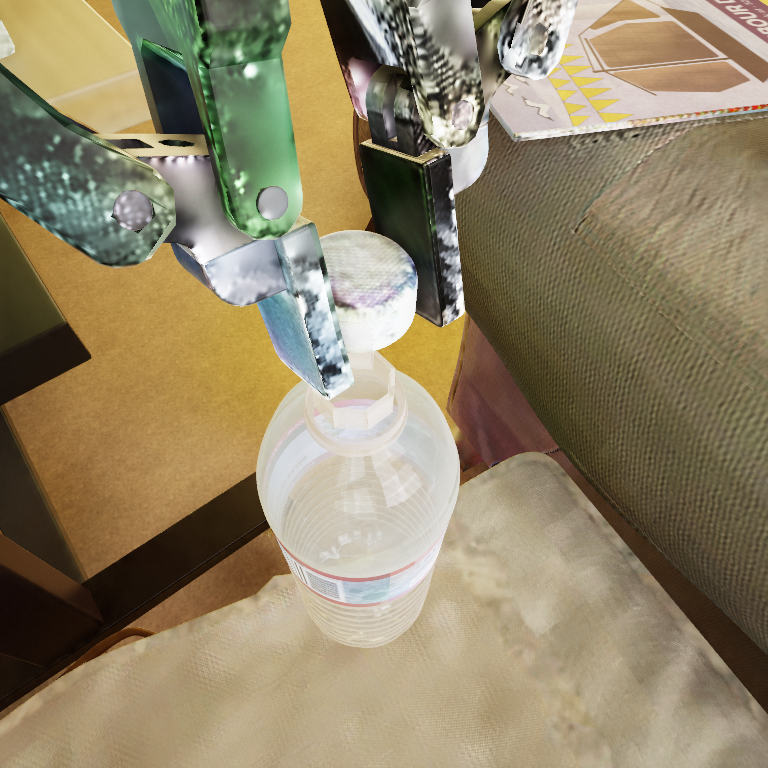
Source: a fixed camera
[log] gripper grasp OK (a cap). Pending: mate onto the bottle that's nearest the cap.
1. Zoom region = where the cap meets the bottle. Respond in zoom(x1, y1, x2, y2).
zoom(190, 250, 430, 490)
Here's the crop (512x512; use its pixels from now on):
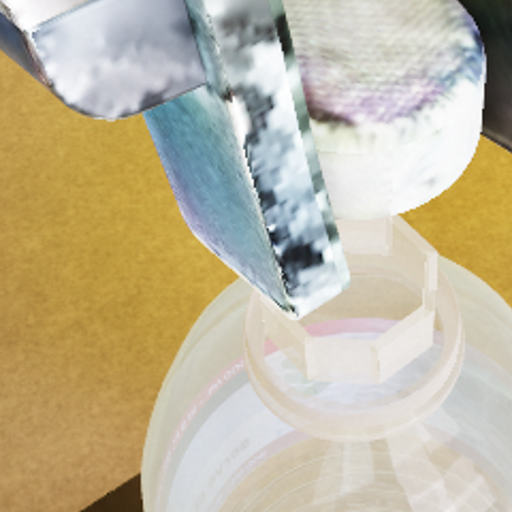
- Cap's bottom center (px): (351, 117)
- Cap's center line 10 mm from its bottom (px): (350, 48)
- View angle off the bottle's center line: 34 deg
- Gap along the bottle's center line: 23 mm
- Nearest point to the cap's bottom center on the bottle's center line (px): (343, 148)
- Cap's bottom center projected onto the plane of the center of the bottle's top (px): (356, 246)
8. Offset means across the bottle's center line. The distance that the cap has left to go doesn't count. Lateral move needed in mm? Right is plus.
-1 mm
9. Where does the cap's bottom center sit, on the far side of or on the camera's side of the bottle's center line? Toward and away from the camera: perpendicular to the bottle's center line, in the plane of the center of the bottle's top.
Far side
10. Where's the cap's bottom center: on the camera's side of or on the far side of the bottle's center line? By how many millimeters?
4 mm to the far side
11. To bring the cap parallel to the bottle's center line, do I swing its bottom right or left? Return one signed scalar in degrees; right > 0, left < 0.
1
